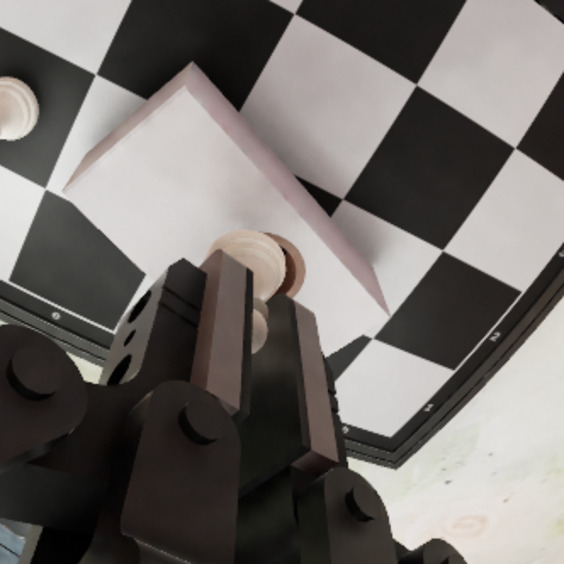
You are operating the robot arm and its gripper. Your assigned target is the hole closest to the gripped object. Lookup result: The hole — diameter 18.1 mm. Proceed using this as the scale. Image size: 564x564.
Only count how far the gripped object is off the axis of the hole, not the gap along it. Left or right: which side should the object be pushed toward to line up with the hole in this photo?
right
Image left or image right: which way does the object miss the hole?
Image left
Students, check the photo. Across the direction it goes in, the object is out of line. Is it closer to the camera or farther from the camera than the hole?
Closer
